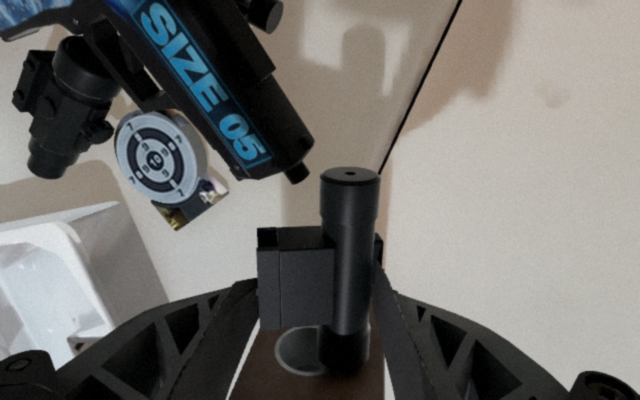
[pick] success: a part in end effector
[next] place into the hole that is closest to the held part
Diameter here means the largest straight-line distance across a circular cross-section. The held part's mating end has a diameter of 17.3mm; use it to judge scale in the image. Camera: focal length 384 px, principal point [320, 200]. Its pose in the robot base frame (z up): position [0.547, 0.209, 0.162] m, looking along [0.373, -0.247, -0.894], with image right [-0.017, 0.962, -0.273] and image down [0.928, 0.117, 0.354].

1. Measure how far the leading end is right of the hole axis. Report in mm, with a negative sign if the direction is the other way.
11.6
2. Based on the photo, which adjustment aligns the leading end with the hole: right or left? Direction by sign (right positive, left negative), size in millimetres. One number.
-11.6
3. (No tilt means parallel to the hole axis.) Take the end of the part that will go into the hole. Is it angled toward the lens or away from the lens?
Toward the lens
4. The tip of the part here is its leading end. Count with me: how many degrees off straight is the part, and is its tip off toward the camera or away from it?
2 degrees, toward the camera.
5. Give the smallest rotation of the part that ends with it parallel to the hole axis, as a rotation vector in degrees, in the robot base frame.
[0, 2, -1]
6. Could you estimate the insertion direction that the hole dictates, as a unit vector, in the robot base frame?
[1.00, 0.00, 0.00]
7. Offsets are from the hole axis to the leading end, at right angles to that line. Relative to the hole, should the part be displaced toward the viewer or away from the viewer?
Away from the viewer
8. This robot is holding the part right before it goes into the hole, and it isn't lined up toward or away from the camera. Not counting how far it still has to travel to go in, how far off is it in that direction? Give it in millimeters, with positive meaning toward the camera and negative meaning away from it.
+4.1 mm
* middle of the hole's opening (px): [309, 348]
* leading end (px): [342, 355]
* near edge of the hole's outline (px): [307, 371]
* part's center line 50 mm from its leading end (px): [348, 219]
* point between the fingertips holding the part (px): [319, 276]
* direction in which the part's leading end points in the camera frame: [-0.01, 0.94, 0.34]
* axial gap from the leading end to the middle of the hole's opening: 1.4 mm
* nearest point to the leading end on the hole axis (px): [309, 344]
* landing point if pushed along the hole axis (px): [342, 358]
